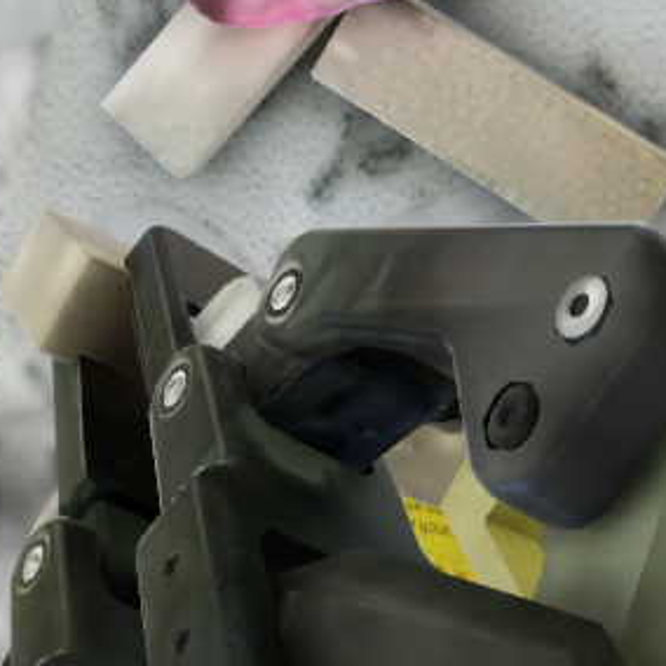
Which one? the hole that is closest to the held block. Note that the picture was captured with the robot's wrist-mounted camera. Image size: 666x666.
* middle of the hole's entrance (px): (532, 535)
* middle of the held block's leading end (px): (422, 438)
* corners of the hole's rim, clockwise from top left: (529, 458), (586, 552), (534, 619), (482, 520)
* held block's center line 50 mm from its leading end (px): (184, 336)
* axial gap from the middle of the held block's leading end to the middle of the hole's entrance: 30.2 mm
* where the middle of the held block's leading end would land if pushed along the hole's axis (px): (553, 493)
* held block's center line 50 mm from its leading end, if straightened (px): (171, 332)

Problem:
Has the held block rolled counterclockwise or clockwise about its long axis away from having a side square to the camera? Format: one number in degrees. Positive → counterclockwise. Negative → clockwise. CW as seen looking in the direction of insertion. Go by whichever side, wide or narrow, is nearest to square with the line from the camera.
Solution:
-11

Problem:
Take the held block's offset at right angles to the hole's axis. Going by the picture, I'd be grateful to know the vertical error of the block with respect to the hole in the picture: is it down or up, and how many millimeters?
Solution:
Up, 8.1 mm

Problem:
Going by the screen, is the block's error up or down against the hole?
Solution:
The error is up on the screen.

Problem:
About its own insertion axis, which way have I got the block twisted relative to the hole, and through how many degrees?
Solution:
Counterclockwise, through 14 degrees.
